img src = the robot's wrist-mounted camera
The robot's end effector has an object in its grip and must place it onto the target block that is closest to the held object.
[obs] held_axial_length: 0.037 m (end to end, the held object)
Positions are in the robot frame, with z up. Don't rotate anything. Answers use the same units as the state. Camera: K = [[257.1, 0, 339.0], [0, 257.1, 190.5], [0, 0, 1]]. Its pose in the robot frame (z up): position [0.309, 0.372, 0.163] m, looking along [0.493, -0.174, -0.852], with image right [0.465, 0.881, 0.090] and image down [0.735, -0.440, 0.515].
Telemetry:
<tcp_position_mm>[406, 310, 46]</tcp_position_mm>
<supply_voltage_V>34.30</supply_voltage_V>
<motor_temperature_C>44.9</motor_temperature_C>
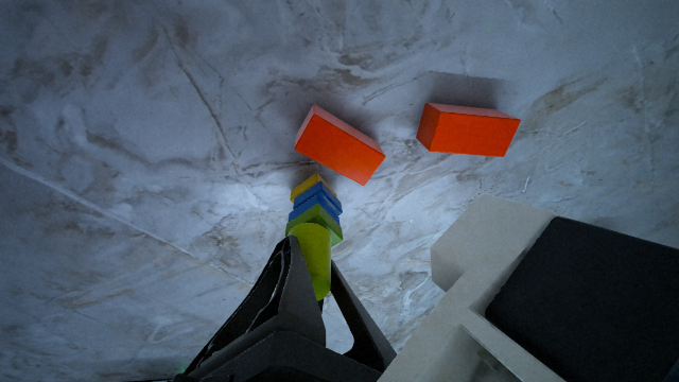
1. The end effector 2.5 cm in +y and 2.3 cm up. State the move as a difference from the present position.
[0, 25, 23]
